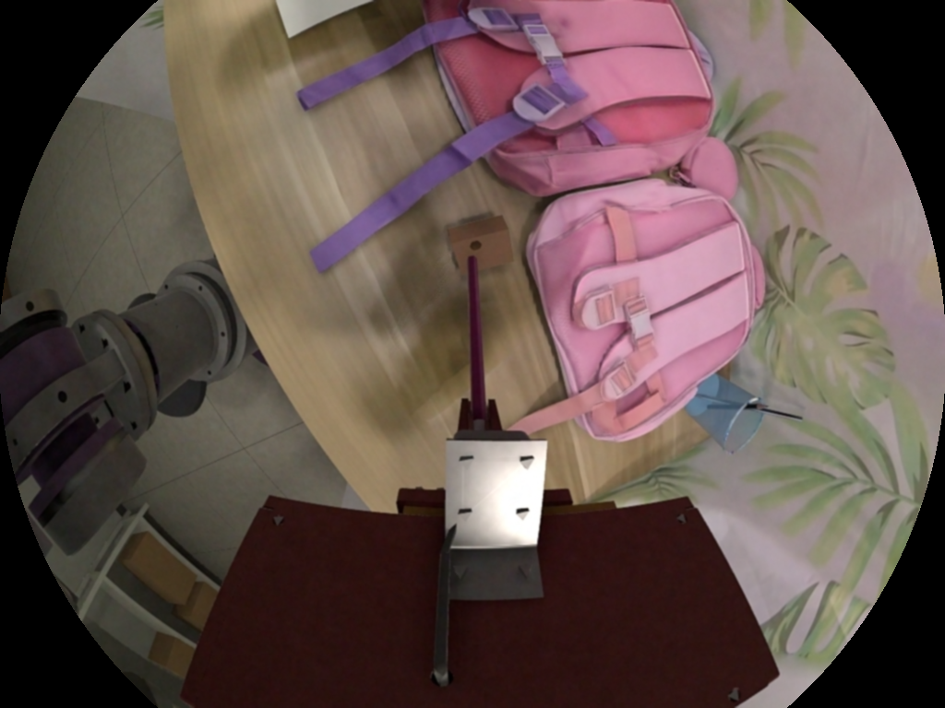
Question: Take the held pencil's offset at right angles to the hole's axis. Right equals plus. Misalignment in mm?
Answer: -6 mm

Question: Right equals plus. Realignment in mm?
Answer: 6 mm

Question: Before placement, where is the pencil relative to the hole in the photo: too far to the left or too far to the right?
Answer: It's too far to the left.

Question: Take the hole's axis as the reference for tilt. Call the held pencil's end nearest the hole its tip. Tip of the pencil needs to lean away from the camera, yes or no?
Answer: No

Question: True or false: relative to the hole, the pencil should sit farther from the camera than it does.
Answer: False

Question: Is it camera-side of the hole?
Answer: No.

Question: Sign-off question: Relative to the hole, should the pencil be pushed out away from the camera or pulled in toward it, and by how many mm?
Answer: In toward the camera, 4 mm

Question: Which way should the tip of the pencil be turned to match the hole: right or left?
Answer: Left

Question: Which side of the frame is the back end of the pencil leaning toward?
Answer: Left

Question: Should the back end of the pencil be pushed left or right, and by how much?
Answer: Right, 6.7°
